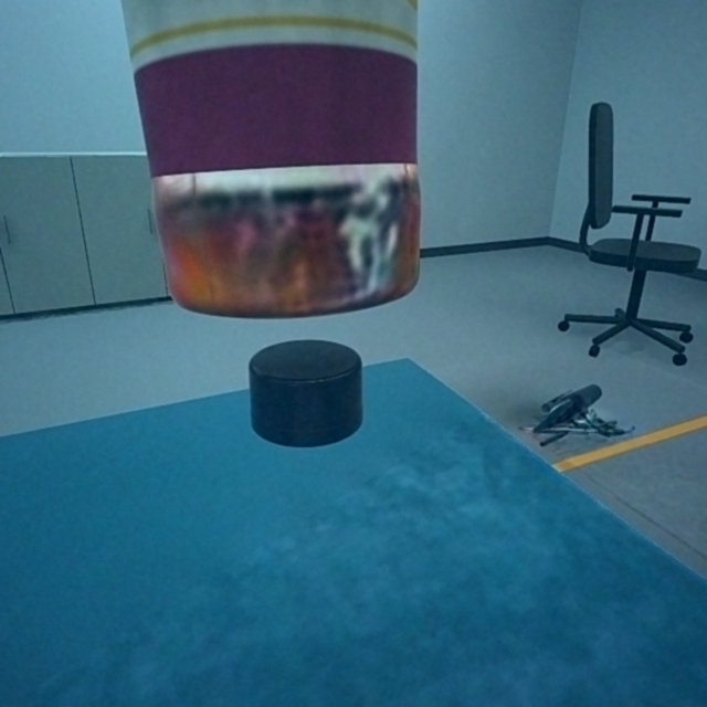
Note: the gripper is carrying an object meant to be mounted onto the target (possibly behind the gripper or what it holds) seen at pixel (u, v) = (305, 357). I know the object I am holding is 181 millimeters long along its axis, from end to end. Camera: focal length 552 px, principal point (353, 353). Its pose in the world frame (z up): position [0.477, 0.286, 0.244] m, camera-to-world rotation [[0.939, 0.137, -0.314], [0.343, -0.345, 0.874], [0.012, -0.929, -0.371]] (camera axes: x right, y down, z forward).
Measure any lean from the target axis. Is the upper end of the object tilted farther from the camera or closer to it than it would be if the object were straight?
farther
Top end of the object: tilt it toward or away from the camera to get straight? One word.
toward
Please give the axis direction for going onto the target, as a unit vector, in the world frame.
[0.00, 0.00, -1.00]
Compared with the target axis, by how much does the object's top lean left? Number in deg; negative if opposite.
3
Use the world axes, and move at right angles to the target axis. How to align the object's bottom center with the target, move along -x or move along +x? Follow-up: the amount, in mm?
+x, 3.0 mm
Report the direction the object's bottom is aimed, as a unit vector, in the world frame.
[0.09, -0.06, -0.99]
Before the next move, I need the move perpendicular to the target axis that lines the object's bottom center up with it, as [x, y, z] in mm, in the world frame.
[3.0, -2.8, 0.0]
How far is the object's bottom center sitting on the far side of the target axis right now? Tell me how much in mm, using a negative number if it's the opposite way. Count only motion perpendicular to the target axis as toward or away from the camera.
3.8
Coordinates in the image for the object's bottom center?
(298, 298)
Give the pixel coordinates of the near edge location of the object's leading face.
(297, 324)
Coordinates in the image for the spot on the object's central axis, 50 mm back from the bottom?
(281, 89)
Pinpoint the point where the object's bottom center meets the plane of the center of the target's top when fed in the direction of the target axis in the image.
(299, 352)
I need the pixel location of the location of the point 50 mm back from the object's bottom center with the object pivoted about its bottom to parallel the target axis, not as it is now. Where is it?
(292, 86)
